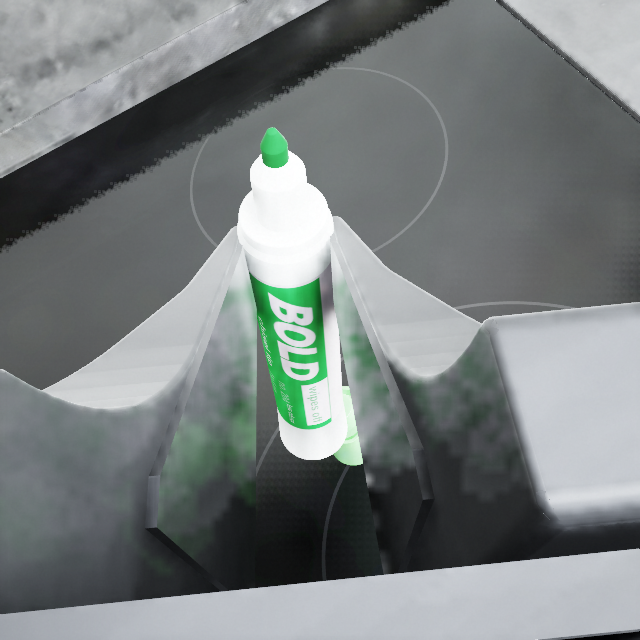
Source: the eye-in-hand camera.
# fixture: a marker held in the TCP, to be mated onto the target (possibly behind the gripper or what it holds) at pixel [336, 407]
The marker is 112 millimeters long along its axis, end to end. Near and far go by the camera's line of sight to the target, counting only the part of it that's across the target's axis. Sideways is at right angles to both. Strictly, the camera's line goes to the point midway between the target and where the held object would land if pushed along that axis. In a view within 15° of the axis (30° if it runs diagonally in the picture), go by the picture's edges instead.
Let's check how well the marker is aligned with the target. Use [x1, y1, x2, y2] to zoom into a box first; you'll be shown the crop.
[250, 350, 400, 500]
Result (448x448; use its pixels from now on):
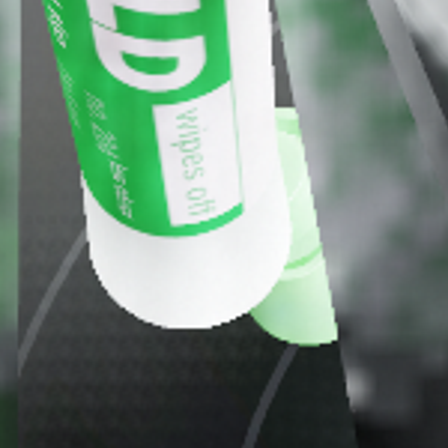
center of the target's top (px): (258, 170)
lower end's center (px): (190, 234)
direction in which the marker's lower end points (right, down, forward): [0.05, 0.53, 0.85]
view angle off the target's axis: 27°
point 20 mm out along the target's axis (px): (211, 81)
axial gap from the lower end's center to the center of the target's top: 3 mm
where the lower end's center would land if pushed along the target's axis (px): (198, 248)
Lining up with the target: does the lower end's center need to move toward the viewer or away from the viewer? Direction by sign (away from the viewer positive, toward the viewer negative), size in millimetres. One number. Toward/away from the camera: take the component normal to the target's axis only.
4
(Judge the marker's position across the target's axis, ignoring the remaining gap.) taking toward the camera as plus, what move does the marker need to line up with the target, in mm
-4 mm
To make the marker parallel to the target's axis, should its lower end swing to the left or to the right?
right
